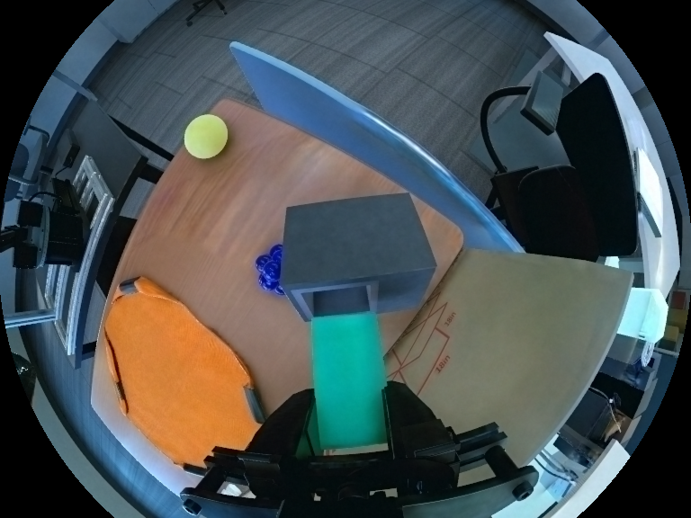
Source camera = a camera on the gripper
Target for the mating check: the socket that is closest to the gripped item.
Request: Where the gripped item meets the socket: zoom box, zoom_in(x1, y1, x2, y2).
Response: zoom_in(240, 220, 480, 460)
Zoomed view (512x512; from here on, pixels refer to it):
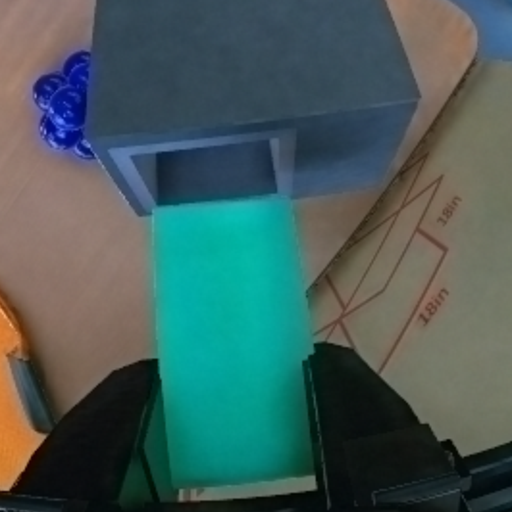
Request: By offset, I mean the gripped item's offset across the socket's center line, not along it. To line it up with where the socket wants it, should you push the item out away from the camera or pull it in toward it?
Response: Push out
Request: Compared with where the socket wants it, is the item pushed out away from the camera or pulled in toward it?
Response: Pulled in
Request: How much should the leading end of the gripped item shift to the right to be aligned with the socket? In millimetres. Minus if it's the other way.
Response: -2
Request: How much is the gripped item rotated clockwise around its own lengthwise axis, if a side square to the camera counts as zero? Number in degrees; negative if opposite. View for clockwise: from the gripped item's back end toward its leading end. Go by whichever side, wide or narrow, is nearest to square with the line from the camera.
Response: 2
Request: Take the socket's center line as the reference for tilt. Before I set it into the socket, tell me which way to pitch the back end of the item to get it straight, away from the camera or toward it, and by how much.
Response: Away from the camera by 3°
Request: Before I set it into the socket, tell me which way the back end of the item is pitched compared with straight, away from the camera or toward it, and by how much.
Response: Toward the camera by 3°
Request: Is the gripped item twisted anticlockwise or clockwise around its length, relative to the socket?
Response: clockwise
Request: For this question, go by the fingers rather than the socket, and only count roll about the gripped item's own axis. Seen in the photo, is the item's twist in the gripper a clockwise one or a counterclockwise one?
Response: It's a clockwise twist.
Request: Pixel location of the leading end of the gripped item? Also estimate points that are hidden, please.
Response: (221, 225)
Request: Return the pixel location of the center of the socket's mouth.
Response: (210, 176)
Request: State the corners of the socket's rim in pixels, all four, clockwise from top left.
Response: (128, 155), (278, 138), (277, 193), (157, 206)
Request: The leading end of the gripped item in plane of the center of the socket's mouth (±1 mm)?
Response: no
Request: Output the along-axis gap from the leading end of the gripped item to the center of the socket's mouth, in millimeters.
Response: 16 mm
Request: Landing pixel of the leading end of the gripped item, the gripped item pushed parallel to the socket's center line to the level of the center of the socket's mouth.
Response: (216, 166)
